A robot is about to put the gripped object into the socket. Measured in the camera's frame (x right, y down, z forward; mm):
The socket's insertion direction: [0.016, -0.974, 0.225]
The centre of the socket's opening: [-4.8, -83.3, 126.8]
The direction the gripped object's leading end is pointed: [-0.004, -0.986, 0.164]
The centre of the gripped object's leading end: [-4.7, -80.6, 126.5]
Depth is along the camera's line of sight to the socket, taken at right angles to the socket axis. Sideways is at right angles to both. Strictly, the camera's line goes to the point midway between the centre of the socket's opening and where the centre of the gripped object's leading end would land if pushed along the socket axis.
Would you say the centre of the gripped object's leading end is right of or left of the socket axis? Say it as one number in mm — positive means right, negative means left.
0
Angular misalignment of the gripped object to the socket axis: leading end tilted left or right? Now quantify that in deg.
Left, 1°
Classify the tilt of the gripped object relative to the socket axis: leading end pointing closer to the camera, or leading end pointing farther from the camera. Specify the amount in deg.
Closer, 3°
